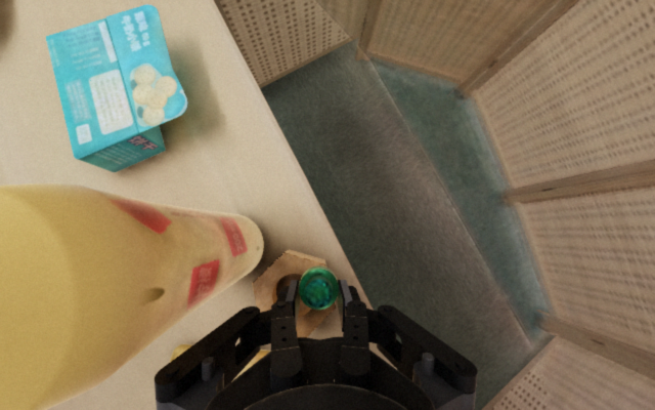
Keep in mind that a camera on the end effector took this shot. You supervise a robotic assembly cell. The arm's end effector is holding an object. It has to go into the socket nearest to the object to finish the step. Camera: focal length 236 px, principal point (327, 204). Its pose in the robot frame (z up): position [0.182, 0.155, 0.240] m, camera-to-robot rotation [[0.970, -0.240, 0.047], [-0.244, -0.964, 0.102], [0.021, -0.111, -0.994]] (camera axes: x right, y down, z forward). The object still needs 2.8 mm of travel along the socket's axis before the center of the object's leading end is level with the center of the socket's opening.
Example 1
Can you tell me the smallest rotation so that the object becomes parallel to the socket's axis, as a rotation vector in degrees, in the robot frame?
[0, -1, 0]
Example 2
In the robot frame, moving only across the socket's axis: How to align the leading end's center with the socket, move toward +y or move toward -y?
-y
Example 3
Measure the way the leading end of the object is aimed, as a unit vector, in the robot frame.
[-0.01, 0.01, -1.00]
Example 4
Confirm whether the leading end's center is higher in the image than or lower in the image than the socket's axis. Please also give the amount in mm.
9.5 mm higher
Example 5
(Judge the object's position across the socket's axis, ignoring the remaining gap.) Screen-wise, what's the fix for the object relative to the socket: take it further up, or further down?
Take it further down on the screen.
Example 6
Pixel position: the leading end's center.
(318, 284)
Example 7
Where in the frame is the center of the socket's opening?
(293, 295)
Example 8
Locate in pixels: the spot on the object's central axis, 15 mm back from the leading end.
(318, 289)
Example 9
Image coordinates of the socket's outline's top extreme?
(294, 273)
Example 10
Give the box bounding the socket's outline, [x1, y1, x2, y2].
[272, 273, 315, 318]
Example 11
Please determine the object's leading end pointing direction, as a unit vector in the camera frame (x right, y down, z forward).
[-0.03, 0.11, 0.99]
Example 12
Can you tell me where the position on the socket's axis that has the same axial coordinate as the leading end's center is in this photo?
(293, 296)
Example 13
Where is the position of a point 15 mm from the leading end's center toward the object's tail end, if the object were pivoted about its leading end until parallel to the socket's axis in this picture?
(318, 289)
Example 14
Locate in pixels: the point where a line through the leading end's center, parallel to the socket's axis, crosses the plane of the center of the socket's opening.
(318, 283)
